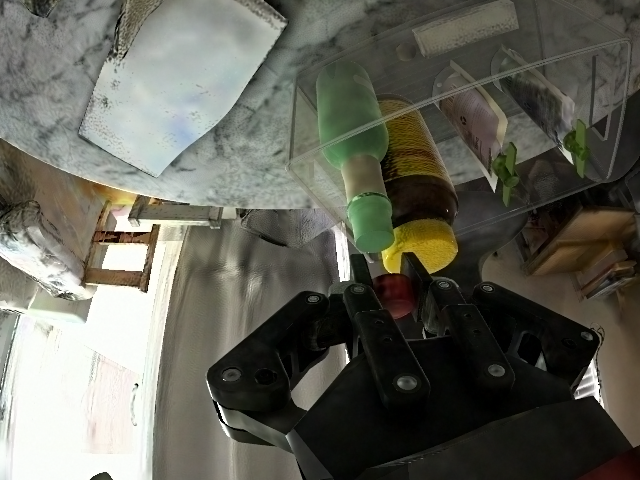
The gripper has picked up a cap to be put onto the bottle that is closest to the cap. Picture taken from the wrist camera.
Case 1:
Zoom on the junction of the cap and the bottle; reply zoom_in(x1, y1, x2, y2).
zoom_in(320, 180, 460, 320)
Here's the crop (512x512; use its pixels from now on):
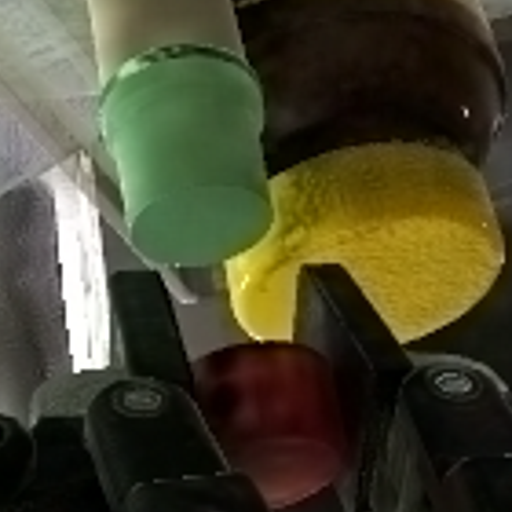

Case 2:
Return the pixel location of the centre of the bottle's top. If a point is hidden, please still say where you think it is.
[202, 227]

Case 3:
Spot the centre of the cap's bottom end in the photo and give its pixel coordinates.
[245, 388]

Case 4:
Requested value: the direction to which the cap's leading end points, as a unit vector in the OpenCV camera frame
[-0.04, -0.76, 0.64]

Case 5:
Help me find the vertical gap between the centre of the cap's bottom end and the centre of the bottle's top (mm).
27 mm

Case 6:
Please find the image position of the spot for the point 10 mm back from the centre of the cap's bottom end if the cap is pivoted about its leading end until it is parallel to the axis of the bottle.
[256, 456]

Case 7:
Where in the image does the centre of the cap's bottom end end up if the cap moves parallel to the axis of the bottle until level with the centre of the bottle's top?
[217, 226]

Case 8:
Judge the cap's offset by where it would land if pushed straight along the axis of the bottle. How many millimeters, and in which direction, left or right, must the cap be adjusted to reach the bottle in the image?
2 mm, left

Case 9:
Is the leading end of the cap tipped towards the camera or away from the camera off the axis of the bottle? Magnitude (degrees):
Away, 5 deg
